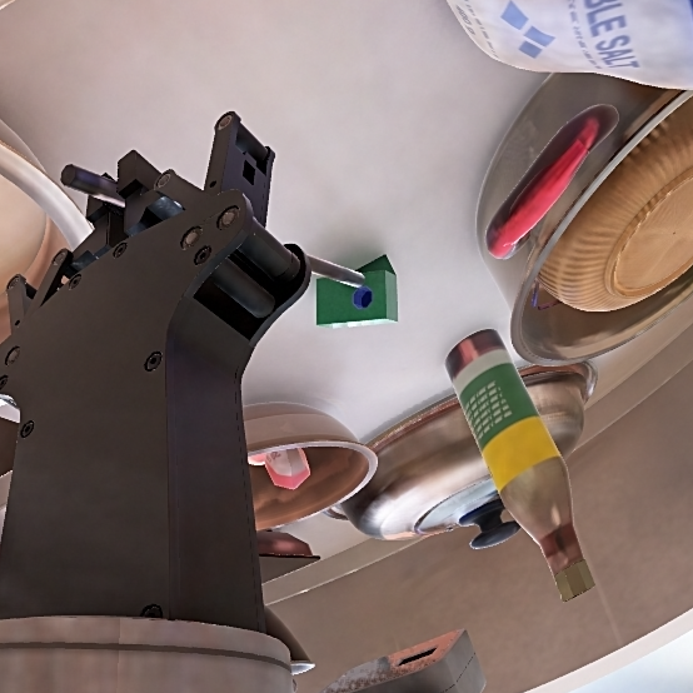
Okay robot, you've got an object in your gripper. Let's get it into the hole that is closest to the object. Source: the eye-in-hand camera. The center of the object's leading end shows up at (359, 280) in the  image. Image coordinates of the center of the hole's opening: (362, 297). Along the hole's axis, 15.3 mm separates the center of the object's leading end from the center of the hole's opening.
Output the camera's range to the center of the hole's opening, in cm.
41.3 cm
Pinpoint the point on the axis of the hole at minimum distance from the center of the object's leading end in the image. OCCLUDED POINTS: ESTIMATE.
(354, 294)
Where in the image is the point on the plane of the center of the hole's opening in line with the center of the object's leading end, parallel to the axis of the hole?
(366, 283)
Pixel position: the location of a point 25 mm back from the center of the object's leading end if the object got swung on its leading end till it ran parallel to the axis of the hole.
(345, 274)
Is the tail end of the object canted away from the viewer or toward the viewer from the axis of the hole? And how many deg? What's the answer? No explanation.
0 degrees
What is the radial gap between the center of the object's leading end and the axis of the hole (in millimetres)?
9 mm
